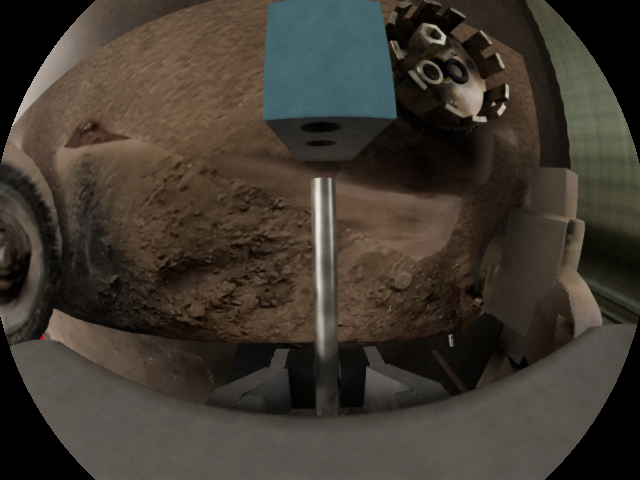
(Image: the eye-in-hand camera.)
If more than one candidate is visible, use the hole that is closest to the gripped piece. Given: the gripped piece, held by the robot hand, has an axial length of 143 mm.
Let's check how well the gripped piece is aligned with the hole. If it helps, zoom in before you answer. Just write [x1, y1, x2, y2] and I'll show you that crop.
[220, 90, 440, 310]
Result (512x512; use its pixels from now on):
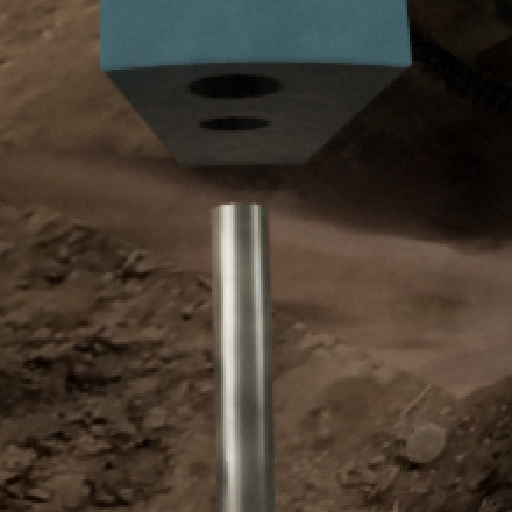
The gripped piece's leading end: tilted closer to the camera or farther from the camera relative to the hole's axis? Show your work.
If it were straight, the gripped piece would be seen about 88° from end-on
It's seen about 74° from end-on
Its back end leans 88 - 74 = 14° closer to the camera, so its leading end points farther from the camera
Final answer: farther
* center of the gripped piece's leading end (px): [239, 211]
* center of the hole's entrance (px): [235, 87]
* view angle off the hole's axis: 74°
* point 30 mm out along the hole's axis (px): [240, 277]
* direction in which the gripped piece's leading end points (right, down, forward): [-0.02, -1.00, 0.01]
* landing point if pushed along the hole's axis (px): [235, 86]
